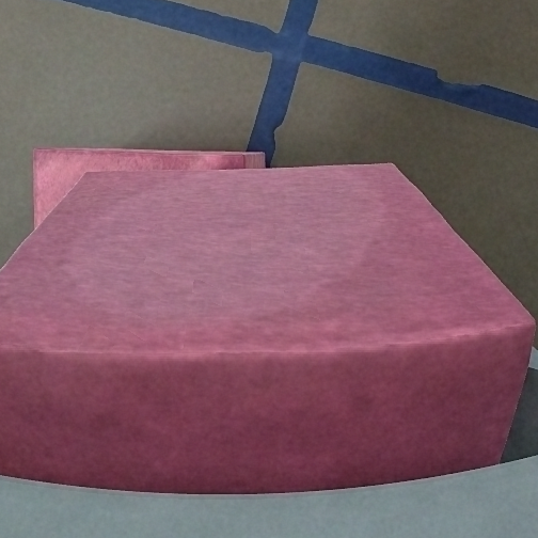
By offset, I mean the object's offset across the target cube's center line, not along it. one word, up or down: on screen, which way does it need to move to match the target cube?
up

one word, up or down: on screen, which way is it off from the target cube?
down

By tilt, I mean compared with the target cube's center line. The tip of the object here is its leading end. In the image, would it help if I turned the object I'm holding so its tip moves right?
Yes

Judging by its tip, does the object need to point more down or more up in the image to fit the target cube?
down

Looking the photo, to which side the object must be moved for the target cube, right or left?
Left
